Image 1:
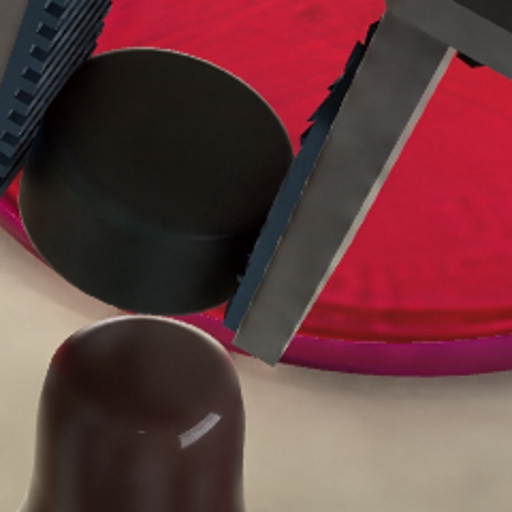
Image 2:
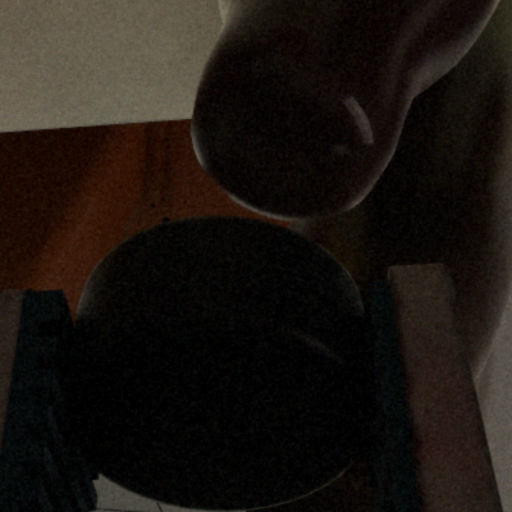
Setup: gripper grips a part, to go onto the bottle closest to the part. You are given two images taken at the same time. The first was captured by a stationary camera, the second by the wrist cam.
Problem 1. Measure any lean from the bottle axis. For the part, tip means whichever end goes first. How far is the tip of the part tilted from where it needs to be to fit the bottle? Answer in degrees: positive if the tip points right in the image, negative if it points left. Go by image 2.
-13°

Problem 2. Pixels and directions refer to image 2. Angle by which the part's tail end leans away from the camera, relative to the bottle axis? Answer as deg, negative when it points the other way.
-4

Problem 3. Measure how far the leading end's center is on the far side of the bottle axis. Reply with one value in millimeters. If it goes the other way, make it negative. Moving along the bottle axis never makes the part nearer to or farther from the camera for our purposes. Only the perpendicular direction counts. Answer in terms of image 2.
2.7

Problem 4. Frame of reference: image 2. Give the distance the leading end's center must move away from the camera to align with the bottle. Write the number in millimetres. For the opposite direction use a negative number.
-2.7

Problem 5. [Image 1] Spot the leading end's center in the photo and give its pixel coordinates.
[141, 220]

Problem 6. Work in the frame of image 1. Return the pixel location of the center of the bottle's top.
[143, 367]

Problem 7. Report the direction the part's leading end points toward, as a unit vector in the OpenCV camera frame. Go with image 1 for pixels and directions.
[-0.28, 0.65, 0.71]

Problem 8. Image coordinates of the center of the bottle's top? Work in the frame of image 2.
[280, 156]

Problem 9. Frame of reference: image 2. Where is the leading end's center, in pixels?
[221, 320]

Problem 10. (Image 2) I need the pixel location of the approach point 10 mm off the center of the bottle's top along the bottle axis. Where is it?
[260, 206]

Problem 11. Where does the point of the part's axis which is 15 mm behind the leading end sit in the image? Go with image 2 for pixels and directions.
[216, 427]

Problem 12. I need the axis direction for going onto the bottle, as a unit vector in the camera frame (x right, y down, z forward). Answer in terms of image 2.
[0.27, -0.68, 0.68]

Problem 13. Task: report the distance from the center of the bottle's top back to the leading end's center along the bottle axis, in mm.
26.9 mm

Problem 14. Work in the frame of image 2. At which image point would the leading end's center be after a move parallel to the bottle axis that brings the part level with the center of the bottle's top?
[278, 173]

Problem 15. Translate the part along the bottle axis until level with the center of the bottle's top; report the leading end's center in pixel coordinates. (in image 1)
[132, 379]

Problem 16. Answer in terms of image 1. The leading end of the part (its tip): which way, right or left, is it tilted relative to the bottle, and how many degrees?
Left, 13°

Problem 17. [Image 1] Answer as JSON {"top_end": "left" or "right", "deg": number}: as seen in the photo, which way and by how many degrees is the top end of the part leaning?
{"top_end": "right", "deg": 13}
